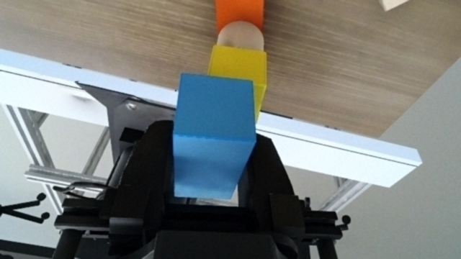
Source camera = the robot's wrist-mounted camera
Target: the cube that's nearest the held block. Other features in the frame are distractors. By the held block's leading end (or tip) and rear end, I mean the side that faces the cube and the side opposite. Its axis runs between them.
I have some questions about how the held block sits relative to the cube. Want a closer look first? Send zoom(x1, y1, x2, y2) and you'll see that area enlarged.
zoom(110, 50, 270, 210)
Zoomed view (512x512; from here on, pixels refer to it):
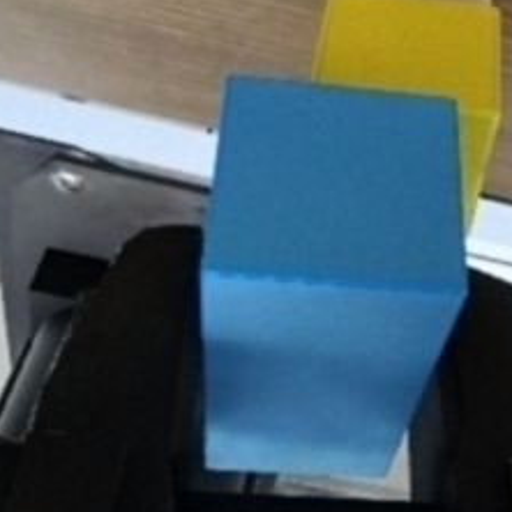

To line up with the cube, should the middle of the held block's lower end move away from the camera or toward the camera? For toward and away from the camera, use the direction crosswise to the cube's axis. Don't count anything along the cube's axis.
Toward

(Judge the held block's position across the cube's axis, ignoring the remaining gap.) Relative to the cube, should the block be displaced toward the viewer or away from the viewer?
Toward the viewer

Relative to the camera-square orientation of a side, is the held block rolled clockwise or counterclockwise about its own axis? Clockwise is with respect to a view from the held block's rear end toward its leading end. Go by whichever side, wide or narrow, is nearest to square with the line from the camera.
Clockwise

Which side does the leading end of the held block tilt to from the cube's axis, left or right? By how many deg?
Left, 6 degrees

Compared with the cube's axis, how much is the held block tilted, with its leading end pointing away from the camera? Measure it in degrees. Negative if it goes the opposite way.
-8

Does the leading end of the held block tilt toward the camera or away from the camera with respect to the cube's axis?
Toward

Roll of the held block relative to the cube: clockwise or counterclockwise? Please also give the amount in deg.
Clockwise, 4 degrees
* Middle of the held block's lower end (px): x=323, y=221
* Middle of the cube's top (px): x=394, y=171
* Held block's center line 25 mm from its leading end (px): x=316, y=366
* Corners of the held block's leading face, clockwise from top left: x=226, y=71, x=461, y=97, x=388, y=323, x=223, y=311
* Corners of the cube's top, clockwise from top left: x=306, y=86, x=502, y=111, x=470, y=243, x=301, y=222
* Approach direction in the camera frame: [0.08, -0.75, 0.66]
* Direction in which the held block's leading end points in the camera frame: [0.00, -0.84, 0.55]
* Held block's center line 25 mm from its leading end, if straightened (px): x=299, y=352
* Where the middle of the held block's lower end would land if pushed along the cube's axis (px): x=331, y=172
